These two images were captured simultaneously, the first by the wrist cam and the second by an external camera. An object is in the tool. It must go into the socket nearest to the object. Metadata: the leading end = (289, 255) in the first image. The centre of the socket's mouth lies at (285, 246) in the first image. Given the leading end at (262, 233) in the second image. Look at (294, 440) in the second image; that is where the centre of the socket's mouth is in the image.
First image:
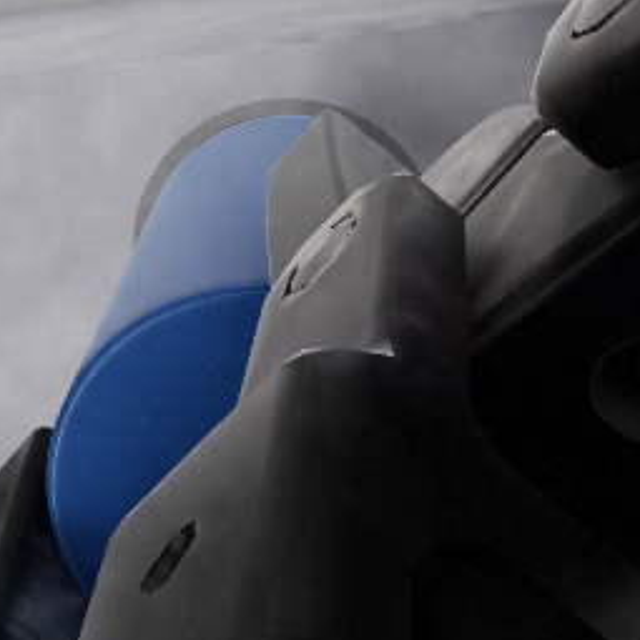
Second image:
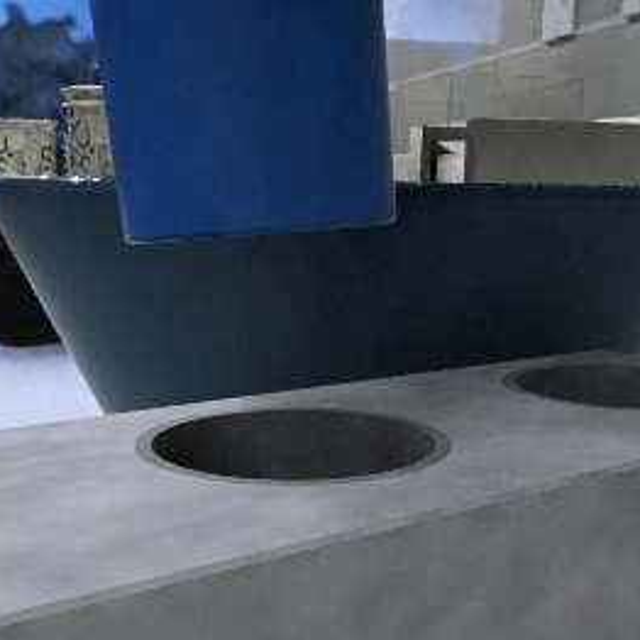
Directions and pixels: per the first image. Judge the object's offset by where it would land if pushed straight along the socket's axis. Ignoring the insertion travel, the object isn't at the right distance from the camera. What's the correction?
Move it farther from the camera.
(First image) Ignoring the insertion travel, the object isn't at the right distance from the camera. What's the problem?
It's too close to the camera.
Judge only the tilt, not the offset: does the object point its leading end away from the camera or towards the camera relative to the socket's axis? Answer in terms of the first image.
Away
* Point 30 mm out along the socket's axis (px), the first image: (293, 349)
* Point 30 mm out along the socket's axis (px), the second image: (291, 150)
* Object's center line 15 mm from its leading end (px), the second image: (246, 81)
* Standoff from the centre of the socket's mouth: 21.7 mm
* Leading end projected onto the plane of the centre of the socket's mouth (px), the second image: (266, 428)
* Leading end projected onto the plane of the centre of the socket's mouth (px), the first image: (284, 190)
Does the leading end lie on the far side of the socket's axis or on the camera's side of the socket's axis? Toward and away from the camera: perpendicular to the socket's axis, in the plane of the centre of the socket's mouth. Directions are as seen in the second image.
Far side
